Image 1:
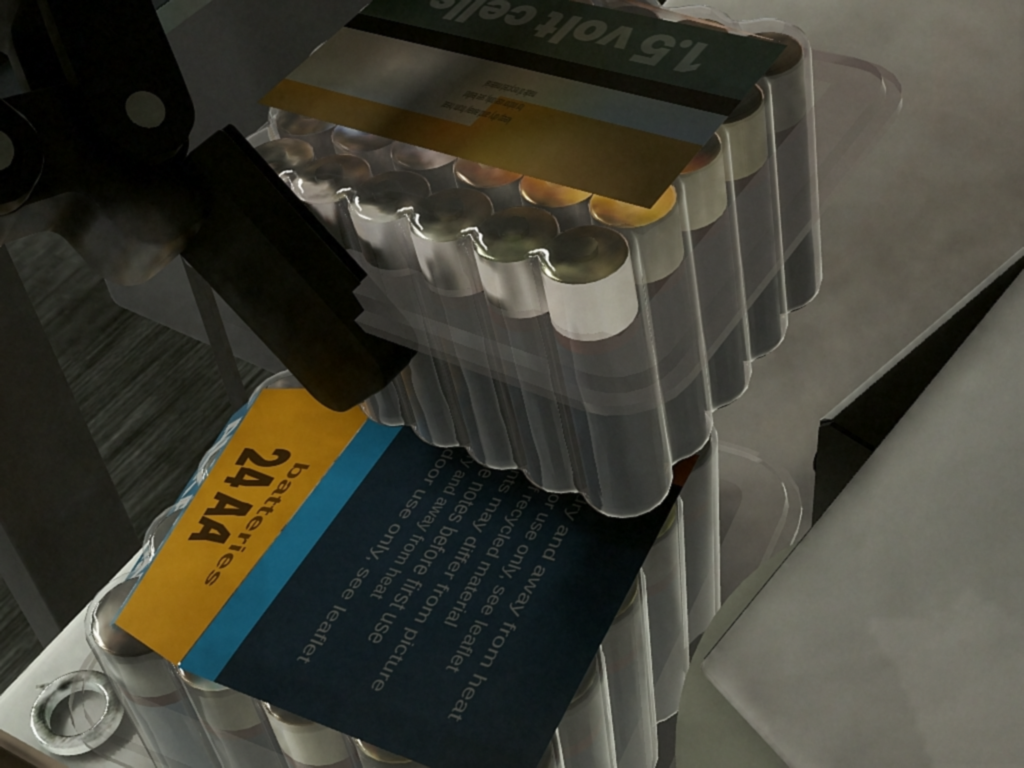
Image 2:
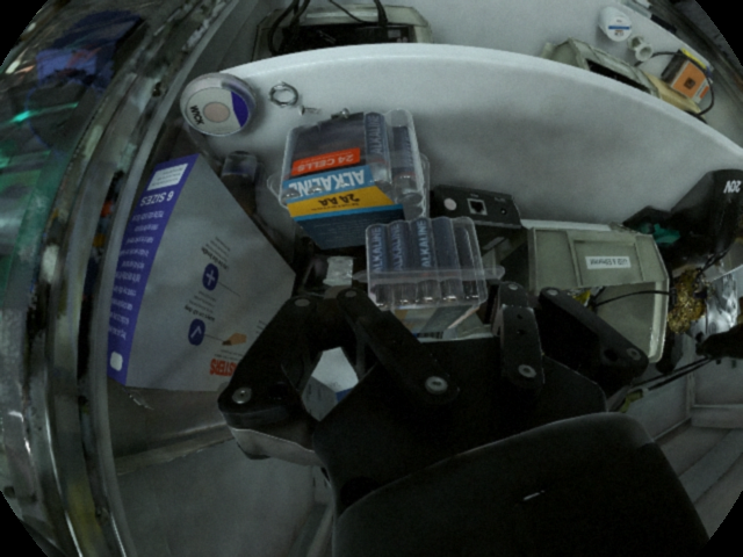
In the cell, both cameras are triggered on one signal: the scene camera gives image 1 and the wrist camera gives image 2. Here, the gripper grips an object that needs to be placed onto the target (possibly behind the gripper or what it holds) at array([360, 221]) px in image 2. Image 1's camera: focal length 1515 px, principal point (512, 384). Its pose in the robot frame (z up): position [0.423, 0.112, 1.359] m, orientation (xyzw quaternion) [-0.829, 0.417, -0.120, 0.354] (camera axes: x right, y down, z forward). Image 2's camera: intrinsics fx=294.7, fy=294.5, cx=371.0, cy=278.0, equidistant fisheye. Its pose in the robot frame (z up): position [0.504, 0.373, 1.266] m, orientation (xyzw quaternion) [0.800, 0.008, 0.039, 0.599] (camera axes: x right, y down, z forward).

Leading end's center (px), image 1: (551, 331)
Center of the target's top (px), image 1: (407, 513)
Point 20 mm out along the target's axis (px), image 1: (385, 421)
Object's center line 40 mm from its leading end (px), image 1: (501, 105)
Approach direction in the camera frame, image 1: [0.10, 0.69, 0.72]
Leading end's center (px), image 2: (414, 246)
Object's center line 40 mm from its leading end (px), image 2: (421, 314)
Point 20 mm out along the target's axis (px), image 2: (362, 254)
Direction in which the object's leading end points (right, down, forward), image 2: [-0.04, -0.93, 0.37]
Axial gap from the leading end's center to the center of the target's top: 14 mm
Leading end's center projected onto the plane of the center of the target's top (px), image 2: (412, 224)
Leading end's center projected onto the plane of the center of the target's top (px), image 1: (558, 397)
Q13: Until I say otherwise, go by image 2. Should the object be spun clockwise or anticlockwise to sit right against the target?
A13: anticlockwise
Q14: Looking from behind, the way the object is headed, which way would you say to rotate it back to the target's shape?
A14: Counterclockwise.
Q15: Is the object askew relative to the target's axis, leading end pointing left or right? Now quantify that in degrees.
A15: Right, 0.5 degrees
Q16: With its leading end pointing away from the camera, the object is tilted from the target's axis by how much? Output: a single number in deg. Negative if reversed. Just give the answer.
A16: 5.2
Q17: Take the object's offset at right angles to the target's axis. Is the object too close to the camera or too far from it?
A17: Too far
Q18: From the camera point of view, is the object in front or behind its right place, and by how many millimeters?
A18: Behind, 9 mm
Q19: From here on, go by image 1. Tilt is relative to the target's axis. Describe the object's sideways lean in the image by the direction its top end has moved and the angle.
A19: Left, 4.4°
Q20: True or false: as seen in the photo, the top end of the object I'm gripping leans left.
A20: True
